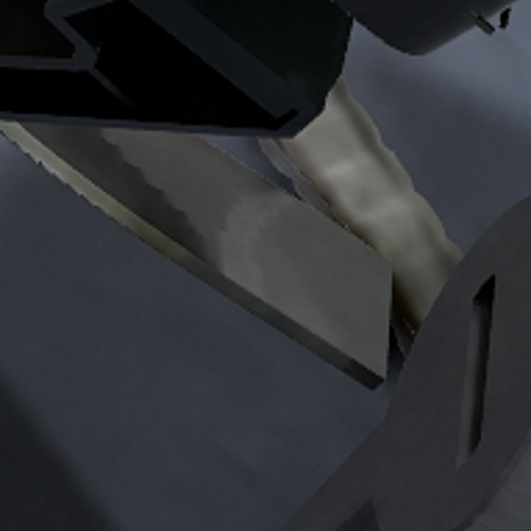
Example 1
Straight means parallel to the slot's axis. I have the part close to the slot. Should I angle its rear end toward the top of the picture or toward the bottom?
Bottom
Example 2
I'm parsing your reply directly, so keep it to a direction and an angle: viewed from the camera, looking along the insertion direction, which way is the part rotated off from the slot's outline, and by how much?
counterclockwise 13°
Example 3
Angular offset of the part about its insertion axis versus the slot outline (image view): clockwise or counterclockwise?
counterclockwise
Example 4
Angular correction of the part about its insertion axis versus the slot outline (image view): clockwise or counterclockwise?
clockwise
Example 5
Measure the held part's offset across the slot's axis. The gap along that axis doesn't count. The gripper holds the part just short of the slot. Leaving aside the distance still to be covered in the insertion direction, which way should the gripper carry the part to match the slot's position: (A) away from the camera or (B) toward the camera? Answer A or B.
B
